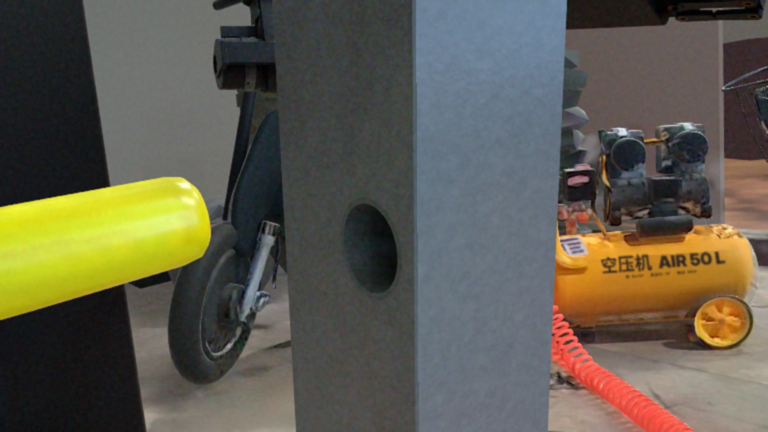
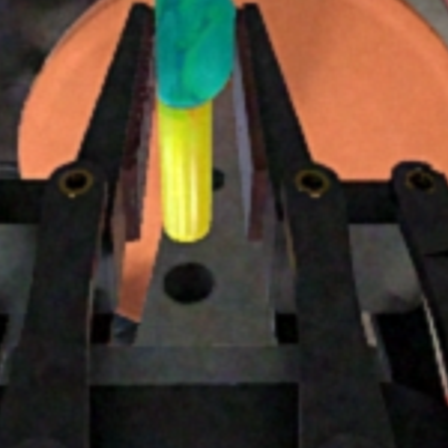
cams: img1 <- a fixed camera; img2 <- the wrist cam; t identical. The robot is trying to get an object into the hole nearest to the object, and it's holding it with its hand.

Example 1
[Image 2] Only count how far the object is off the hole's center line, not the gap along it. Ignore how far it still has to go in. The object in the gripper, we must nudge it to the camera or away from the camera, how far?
Away from the camera, 12.6 mm.

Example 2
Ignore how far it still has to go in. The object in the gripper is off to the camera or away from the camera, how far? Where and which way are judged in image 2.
To the camera, 12.6 mm.

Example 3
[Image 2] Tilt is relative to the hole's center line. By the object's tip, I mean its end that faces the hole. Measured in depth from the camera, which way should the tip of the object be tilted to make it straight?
Away from the camera
